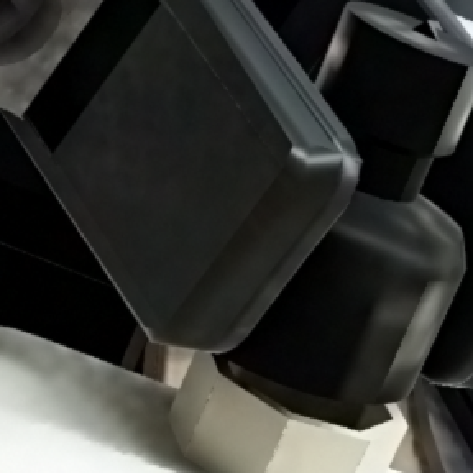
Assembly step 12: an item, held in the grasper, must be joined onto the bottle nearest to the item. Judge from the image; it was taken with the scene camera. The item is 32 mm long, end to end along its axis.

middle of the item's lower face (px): (289, 346)
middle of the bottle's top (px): (306, 380)
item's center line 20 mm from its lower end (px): (374, 144)
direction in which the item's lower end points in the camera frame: [-0.41, 0.85, 0.35]
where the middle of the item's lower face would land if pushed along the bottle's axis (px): (282, 363)
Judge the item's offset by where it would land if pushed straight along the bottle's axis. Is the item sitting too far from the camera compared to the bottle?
Yes
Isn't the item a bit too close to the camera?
No
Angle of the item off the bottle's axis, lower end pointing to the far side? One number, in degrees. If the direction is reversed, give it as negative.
-1
